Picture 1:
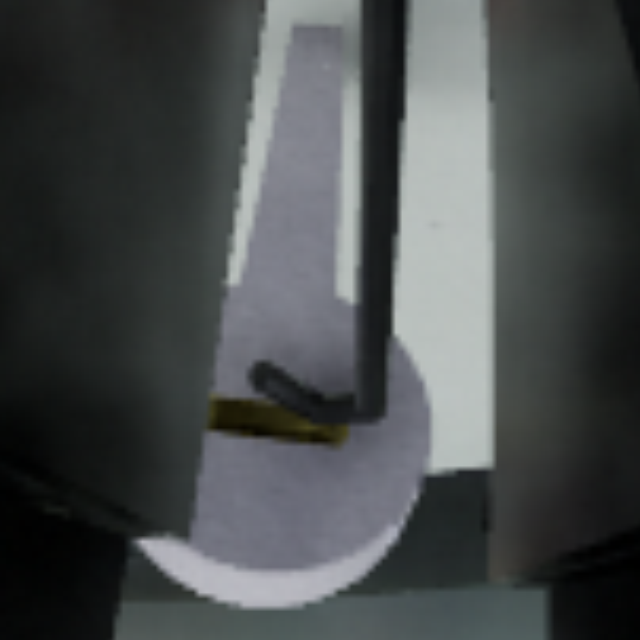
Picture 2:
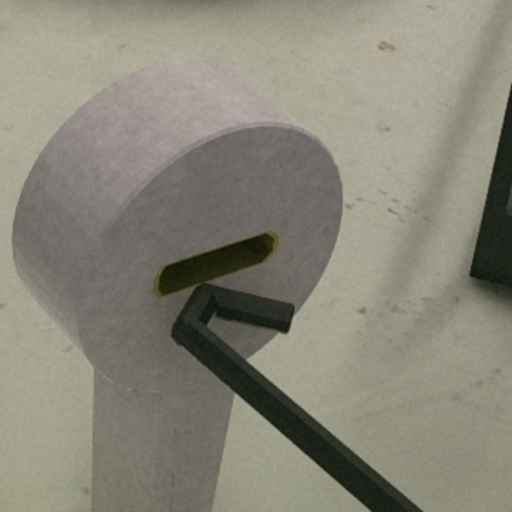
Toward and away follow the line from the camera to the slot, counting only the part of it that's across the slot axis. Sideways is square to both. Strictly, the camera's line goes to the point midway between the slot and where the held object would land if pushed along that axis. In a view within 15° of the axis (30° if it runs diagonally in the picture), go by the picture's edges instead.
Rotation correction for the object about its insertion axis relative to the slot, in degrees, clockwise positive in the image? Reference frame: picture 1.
-6
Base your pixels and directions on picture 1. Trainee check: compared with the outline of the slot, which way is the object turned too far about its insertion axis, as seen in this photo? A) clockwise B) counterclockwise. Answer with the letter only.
A
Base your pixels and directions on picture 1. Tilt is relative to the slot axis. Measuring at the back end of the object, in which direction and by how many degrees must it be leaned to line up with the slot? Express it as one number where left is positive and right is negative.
-6°
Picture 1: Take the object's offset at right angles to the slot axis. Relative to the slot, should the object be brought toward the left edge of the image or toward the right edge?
It should be brought toward the left edge.
